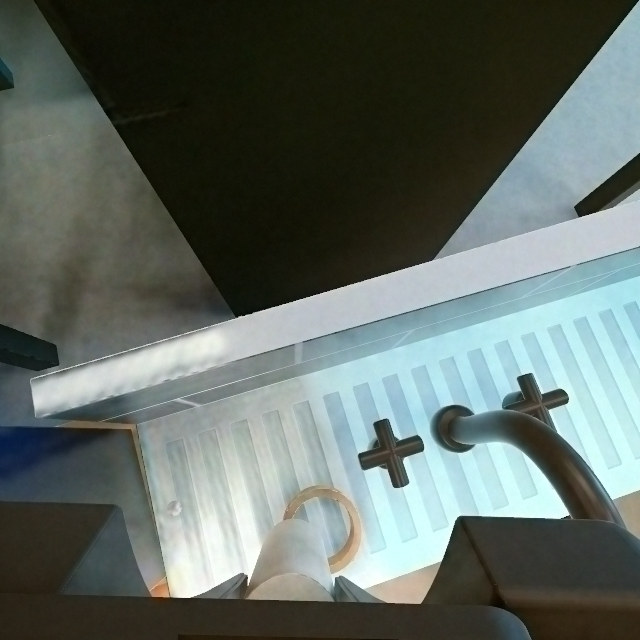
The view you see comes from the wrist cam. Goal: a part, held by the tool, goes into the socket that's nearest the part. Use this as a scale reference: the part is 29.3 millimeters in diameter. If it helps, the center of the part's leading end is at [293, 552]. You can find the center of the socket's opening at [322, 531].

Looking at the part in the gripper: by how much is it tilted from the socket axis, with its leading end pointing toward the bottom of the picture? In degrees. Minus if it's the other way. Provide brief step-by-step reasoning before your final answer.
Leading end at [293, 552]
50 mm back along its center line: [291, 587]
If it were straight, that would be at [292, 589]
The difference has a component of 1.8 px toward the top of the picture
At about 3.17 px/mm, that's 1.8 / 3.17 = 0.6 mm
Its rear end leans asin(0.6 / 50) = 1° that way, so its leading end points toward the bottom of the picture
=> 1

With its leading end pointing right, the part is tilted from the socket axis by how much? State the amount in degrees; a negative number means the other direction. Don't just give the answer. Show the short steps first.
Leading end at [293, 552]
50 mm back along its center line: [291, 587]
If it were straight, that would be at [292, 589]
The difference has a component of 1.6 px left
At about 2.82 px/mm, that's 1.6 / 2.82 = 0.6 mm
Its rear end leans asin(0.6 / 50) = 1° that way, so its leading end points right
=> 1

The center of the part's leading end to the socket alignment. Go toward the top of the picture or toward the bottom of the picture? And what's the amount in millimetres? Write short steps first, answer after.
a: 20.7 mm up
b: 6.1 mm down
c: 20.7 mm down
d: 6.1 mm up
Leading end at [293, 552], socket at [322, 531]
Gap along the axis ≈ 14.6 mm
Pushed straight in, it lands at [293, 544]
Its miss has a component of 13.3 px toward the bottom of the picture
Scale that way ≈ 2.19 px/mm
Offset = 13.3 / 2.19 = 6.1 mm
=> d
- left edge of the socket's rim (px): [289, 531]
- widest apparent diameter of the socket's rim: 70 px
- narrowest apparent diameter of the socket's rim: 64 px
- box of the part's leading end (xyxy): [261, 518, 324, 588]
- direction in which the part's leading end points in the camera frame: [-0.05, 0.27, 0.96]
